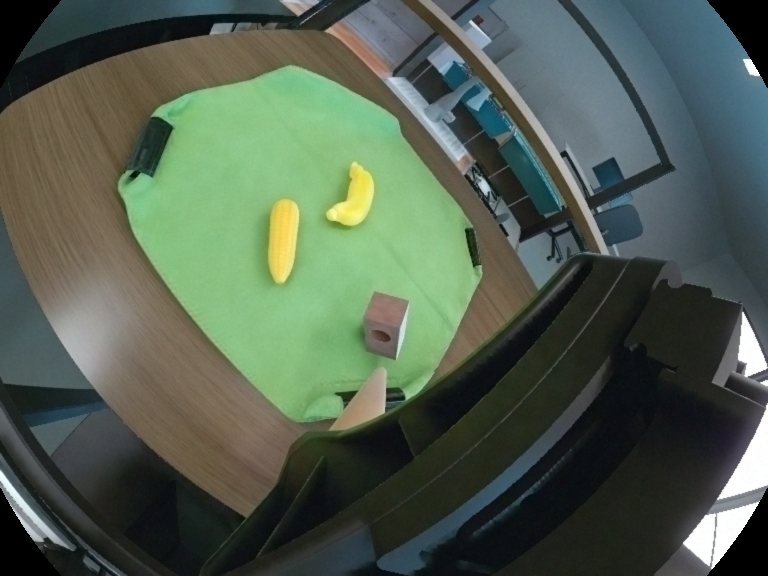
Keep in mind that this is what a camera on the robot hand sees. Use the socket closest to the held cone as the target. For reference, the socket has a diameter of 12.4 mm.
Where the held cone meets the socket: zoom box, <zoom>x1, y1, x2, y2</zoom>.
<zoom>300, 270, 460, 430</zoom>
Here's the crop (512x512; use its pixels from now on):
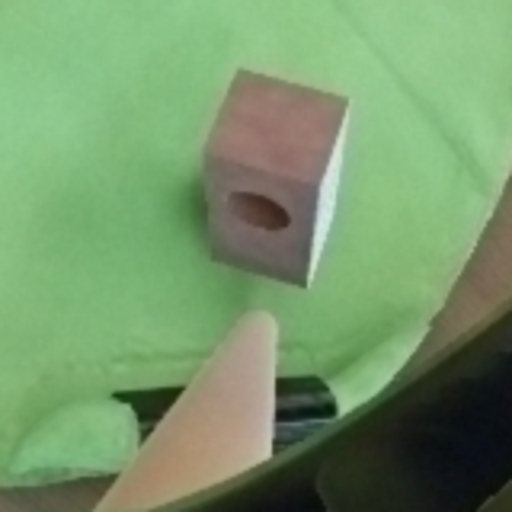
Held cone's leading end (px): [262, 314]
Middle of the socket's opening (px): [257, 211]
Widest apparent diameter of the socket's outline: 68 px
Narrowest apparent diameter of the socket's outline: 31 px
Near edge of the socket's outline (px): [262, 195]
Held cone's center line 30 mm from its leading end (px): [206, 465]
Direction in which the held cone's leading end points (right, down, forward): [0.27, -0.55, 0.79]
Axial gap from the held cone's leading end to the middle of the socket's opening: 21.3 mm
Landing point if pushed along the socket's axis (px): [301, 206]
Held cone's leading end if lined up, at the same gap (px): [218, 314]
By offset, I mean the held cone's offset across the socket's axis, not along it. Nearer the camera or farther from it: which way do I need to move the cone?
Farther from it.
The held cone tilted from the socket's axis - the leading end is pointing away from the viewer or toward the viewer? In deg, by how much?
Away, 17°
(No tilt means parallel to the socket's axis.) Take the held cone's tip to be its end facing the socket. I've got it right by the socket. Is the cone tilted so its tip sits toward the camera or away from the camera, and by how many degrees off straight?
Tip away from the camera, 17°
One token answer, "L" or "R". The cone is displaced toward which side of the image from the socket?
R
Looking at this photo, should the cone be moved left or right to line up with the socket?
It should be moved left.
